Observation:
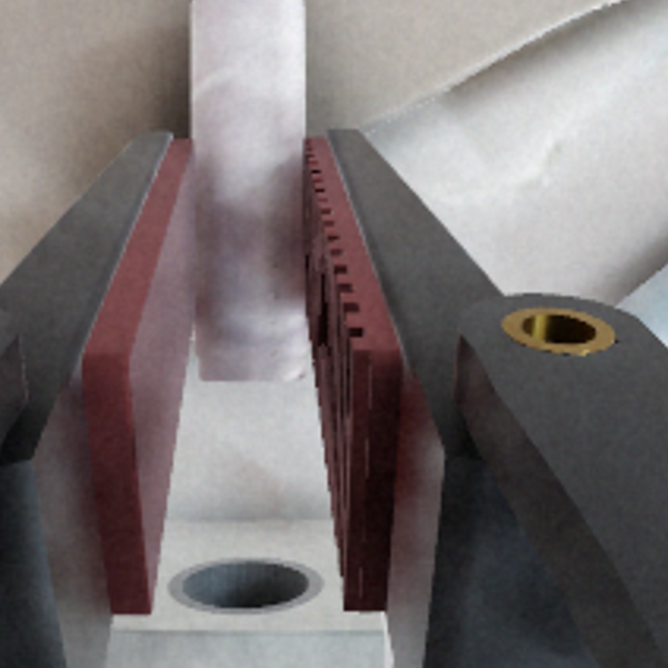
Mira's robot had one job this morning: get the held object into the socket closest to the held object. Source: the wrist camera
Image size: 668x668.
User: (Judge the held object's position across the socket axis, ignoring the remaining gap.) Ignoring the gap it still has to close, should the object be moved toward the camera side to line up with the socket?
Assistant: Yes
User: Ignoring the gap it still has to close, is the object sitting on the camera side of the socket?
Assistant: No
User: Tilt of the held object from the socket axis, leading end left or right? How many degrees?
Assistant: left, 1 degree
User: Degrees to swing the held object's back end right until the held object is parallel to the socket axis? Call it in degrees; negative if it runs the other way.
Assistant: -1
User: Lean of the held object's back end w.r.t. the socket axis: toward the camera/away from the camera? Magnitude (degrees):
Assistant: away, 5 degrees
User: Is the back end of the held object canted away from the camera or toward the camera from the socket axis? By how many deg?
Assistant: away, 5 degrees
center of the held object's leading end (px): (251, 378)
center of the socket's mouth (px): (245, 583)
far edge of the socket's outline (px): (245, 561)
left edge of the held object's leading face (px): (198, 379)
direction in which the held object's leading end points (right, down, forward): [0.01, 1.00, 0.03]
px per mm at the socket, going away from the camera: 2.8
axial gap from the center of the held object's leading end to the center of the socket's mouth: 27 mm
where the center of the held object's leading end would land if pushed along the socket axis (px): (257, 569)
